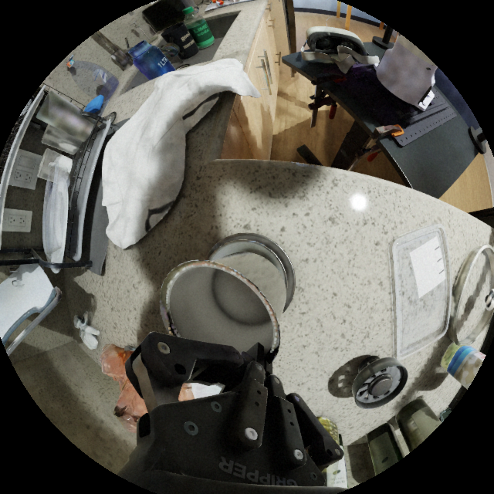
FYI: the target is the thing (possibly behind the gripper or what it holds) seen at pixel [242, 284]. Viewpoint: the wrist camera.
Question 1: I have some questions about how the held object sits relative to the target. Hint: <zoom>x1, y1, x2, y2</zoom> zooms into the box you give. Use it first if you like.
<zoom>160, 170, 320, 330</zoom>
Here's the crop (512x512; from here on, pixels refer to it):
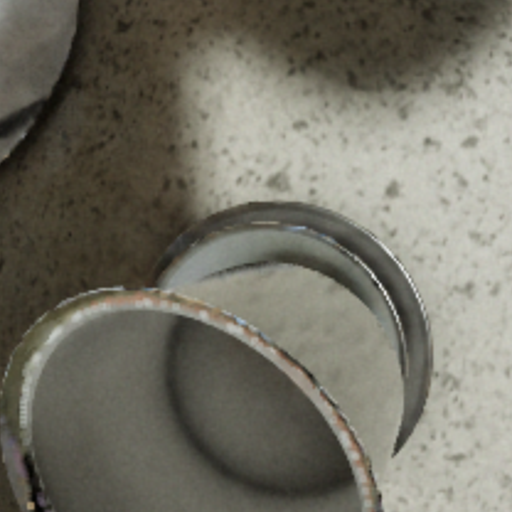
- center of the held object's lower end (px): (277, 386)
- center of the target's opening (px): (263, 364)
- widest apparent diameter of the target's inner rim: 266 px
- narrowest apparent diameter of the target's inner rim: 251 px
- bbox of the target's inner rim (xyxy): [141, 228, 401, 489]
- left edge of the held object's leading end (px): (168, 373)
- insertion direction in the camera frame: [0.22, 0.00, 0.98]
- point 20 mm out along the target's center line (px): (250, 375)
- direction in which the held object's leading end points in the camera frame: [0.33, -0.14, 0.93]
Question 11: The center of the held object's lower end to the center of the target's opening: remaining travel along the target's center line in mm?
Hard to tell at this size: roughly 9 to 33 mm. A closer look would help.
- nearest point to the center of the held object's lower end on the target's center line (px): (248, 377)
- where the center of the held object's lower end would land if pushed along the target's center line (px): (290, 372)
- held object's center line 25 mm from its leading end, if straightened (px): (259, 404)
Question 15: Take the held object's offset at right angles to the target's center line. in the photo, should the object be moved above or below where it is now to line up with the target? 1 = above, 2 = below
1
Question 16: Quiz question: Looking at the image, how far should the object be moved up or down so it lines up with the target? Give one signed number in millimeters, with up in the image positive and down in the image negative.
+3 mm
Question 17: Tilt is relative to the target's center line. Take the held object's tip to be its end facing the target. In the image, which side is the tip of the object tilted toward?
Right
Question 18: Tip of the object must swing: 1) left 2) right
1
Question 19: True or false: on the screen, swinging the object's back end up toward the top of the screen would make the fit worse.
False
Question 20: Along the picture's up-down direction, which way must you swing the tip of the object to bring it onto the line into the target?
Downward
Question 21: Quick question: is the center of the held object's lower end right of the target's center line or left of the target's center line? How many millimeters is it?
11 mm right
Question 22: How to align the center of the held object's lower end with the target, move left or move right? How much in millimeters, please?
11 mm left
